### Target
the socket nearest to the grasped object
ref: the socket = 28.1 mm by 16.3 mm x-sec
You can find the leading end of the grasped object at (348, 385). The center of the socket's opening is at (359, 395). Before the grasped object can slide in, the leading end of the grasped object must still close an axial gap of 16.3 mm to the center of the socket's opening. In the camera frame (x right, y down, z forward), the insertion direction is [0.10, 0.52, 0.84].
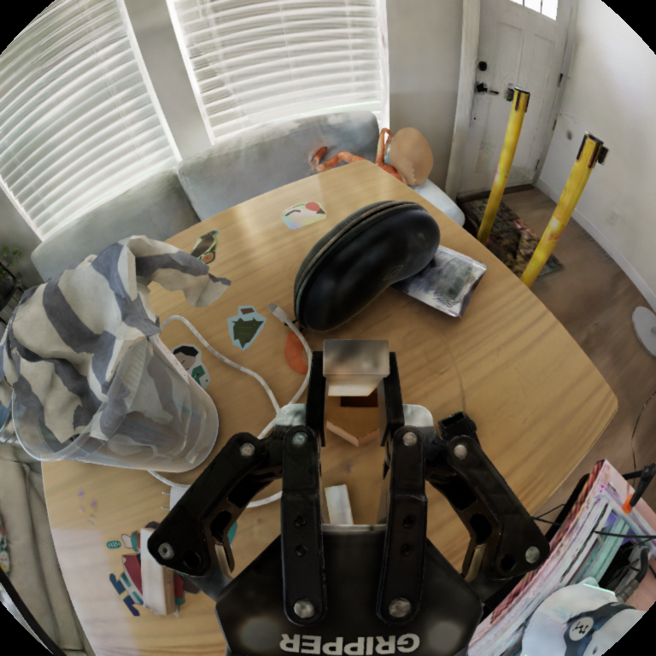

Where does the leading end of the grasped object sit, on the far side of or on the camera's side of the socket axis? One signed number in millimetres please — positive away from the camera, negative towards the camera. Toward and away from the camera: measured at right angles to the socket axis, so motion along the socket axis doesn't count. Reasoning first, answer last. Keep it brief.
Lower end at (348, 385), socket at (359, 395)
Gap along the axis ≈ 16.3 mm
Pushed straight in, it lands at (349, 393)
Its miss has a component of 3.4 px away from the camera
Scale that way ≈ 1.37 px/mm
Offset = 3.4 / 1.37 = 2.5 mm
=> 2.5
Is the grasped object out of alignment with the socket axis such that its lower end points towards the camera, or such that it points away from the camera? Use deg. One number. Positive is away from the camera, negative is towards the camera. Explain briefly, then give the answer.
If it were straight, the grasped object would be seen about 21° from end-on
It's seen about 9° from end-on
Its top leans 21 - 9 = 12° towards the camera, so its lower end points away from the camera
=> 12
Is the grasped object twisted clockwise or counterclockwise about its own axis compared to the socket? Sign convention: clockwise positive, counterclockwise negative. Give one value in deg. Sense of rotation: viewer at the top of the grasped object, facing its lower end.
-2
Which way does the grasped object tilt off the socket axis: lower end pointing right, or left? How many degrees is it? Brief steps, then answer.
Lower end at (348, 385)
50 mm back along its center line: (352, 369)
If it were straight, that would be at (343, 348)
The difference has a component of 7.5 px right
At about 2.08 px/mm, that's 7.5 / 2.08 = 3.6 mm
Its top leans asin(3.6 / 50) = 4° that way, so its lower end points left
=> Left, 4 degrees
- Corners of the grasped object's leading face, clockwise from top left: (327, 373), (368, 374), (368, 396), (327, 395)
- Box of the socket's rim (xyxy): [338, 384, 379, 407]
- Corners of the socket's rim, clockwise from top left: (339, 384), (379, 384), (379, 407), (338, 406)
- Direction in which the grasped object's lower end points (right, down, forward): [0.02, 0.34, 0.94]
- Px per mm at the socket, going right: 1.5
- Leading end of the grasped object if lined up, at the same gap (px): (359, 387)
